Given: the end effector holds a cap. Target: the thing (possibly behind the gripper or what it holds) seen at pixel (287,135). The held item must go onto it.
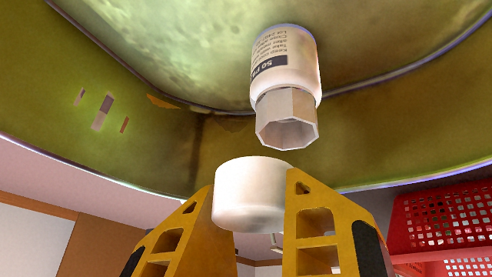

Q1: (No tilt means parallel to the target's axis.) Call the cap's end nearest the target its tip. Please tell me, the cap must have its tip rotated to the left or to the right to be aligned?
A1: To the right.
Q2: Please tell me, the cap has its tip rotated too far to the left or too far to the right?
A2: Too far to the left.
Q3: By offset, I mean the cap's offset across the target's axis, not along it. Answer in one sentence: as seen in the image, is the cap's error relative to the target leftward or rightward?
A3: Its error is leftward.
